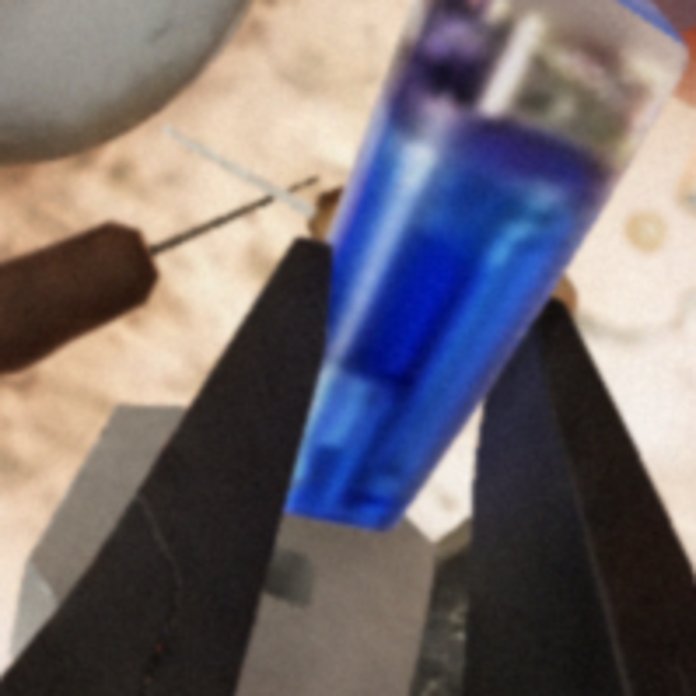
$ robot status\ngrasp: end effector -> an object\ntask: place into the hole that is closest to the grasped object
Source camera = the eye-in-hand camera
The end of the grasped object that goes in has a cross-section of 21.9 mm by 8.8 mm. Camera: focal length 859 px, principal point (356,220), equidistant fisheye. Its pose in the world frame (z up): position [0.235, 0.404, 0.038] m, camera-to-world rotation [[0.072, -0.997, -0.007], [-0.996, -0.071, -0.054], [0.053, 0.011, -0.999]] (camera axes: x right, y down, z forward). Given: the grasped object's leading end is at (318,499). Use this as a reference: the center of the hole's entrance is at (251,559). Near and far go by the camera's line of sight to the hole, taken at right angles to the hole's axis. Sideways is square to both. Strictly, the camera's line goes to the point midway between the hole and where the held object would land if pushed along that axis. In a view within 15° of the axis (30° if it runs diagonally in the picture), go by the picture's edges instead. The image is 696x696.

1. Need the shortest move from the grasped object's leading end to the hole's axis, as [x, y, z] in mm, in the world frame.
[1.7, 2.7, -0.8]

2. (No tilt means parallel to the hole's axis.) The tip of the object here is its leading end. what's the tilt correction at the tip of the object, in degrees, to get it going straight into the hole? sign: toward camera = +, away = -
+5°

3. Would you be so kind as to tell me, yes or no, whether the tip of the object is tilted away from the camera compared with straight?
Yes

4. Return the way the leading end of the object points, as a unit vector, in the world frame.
[-0.76, 0.20, -0.62]

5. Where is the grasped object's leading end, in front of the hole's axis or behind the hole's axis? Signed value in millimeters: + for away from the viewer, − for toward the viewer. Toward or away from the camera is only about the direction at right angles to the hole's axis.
-0.3

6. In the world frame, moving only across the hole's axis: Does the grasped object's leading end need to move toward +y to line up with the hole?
yes

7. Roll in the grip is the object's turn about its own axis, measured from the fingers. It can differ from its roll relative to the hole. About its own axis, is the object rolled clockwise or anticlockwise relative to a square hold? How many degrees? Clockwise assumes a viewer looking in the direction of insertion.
clockwise, 1°

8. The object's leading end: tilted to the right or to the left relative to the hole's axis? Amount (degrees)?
right, 4°

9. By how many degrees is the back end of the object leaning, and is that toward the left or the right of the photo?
4°, toward the left.

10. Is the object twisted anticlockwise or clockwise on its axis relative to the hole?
anticlockwise

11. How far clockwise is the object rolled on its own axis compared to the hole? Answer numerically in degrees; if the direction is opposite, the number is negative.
-11

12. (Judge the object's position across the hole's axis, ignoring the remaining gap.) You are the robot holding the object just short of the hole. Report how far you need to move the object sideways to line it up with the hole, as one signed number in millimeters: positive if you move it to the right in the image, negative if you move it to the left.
-3.2 mm

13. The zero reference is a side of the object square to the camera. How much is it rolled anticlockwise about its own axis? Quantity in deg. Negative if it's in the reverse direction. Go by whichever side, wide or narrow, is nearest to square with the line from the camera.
18

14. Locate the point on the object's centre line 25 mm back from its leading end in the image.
(373,392)

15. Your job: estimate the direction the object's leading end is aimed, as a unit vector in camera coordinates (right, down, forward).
[-0.29, 0.74, 0.61]

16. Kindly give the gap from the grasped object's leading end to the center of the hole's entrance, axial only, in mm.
22.9 mm

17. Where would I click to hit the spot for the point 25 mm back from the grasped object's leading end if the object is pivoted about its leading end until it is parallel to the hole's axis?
(393,390)

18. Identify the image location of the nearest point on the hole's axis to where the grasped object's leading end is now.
(300,485)

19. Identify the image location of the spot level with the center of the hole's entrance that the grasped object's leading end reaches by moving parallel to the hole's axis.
(267,572)
